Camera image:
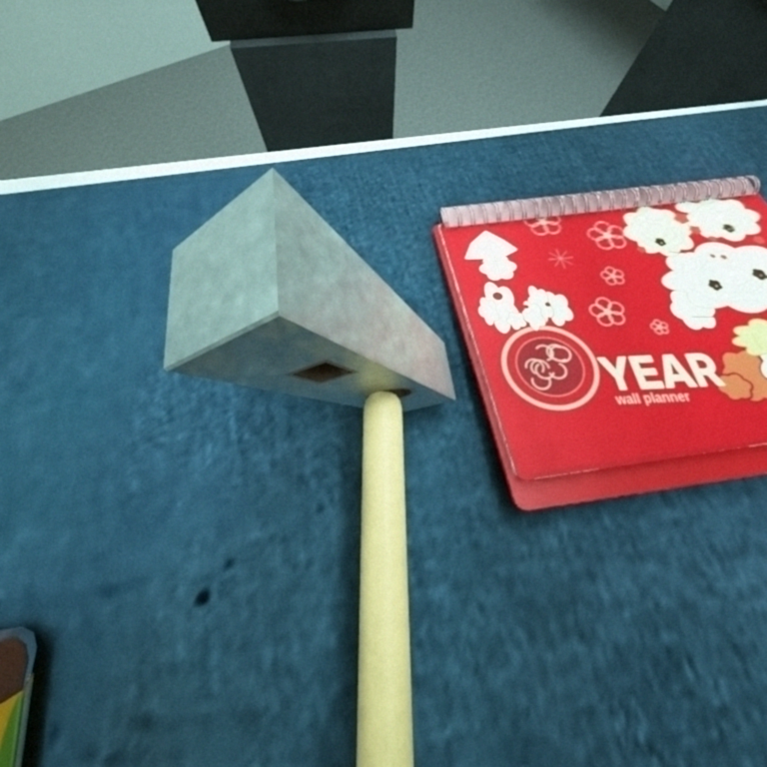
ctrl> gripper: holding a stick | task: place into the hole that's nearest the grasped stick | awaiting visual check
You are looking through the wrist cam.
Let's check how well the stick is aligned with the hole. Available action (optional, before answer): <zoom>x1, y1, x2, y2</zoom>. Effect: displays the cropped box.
<zoom>280, 350, 480, 550</zoom>
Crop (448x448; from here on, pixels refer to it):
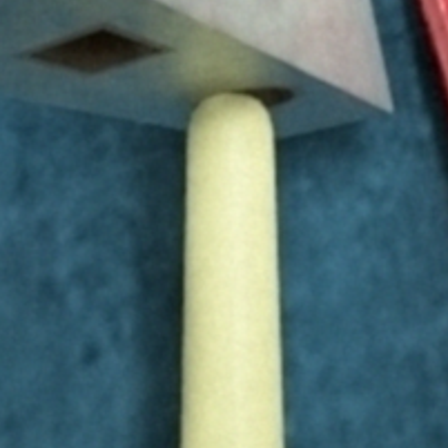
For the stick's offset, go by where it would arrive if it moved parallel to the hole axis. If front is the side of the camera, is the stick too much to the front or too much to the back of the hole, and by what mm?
Too much to the front, 6 mm.
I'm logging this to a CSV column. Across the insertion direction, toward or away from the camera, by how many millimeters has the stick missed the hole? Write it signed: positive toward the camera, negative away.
6
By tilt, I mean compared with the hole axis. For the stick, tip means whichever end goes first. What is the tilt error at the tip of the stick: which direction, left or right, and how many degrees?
Right, 7.4°
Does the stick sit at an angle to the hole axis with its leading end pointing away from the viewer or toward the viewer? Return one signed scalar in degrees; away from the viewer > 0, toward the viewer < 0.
-0.1
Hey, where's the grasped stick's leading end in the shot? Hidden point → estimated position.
[230, 95]
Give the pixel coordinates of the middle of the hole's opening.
[250, 100]
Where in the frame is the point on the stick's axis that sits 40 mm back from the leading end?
[232, 369]
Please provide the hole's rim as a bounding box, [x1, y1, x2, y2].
[203, 87, 295, 112]
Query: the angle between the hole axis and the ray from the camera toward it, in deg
76.8°
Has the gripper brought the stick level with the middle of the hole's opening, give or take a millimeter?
Yes
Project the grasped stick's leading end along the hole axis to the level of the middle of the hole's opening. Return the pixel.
[230, 95]
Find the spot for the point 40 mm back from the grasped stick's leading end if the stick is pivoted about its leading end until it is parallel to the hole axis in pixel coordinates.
[268, 366]
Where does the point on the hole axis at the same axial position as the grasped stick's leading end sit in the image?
[250, 101]
